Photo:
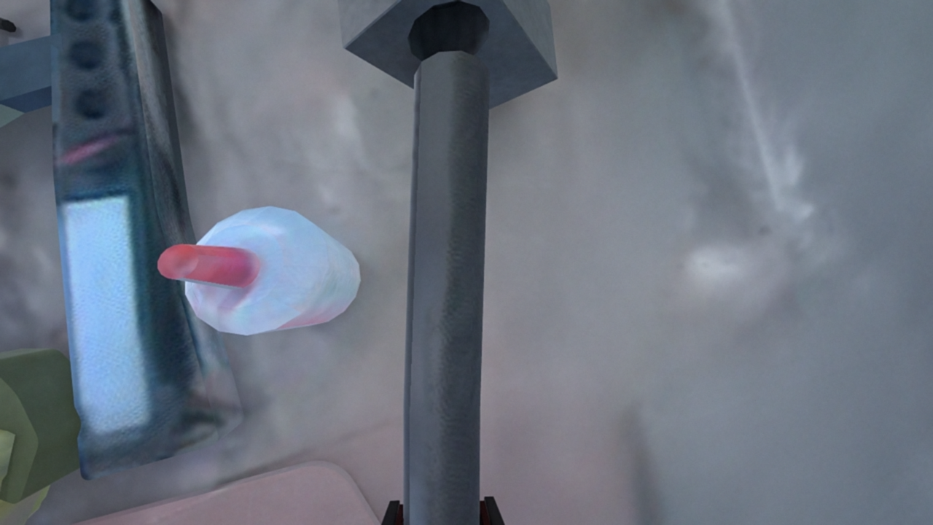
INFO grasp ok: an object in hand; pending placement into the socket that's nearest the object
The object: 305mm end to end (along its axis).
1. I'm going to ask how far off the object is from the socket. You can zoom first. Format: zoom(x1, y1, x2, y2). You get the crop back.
zoom(220, 0, 680, 460)
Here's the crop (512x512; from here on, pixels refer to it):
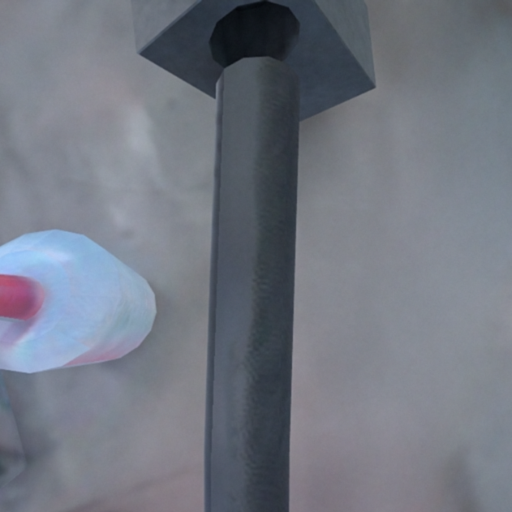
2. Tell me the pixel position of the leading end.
(258, 88)
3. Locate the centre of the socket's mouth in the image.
(254, 42)
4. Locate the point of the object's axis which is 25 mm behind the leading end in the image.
(257, 144)
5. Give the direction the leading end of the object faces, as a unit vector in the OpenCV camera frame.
[0.02, -1.00, 0.07]
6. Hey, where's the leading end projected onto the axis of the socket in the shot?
(258, 81)
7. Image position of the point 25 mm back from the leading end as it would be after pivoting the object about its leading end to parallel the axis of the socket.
(264, 145)
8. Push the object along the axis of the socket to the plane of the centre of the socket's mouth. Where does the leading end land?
(254, 49)
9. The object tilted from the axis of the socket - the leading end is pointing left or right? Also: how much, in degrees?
7° right
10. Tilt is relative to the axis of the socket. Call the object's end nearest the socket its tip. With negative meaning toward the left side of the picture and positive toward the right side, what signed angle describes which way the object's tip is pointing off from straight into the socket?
+7°
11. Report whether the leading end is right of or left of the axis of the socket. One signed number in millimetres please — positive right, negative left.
-0.4
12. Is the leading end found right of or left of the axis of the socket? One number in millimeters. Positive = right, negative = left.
-0.4
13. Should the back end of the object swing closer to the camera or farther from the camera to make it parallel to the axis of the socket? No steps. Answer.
farther
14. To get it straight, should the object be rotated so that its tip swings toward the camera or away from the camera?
Toward the camera
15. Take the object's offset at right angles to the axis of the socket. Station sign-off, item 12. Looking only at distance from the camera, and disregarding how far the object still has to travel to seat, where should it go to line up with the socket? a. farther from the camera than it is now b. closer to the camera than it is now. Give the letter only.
b
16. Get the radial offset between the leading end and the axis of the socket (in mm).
4.3
